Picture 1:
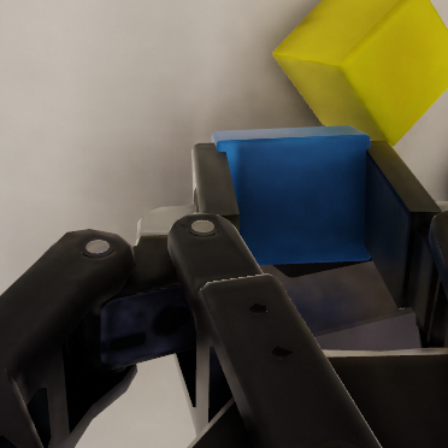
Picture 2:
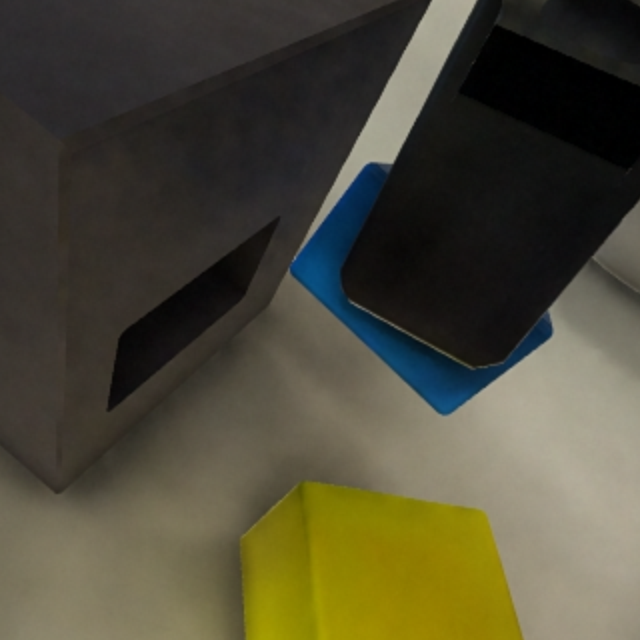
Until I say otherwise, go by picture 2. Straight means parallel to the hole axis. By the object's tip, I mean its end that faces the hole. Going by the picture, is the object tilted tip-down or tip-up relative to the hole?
tip-up

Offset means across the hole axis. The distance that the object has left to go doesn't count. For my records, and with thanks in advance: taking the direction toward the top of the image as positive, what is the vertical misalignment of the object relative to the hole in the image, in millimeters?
+26.0 mm

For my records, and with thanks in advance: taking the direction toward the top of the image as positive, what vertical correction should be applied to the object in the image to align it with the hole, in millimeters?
-26.0 mm
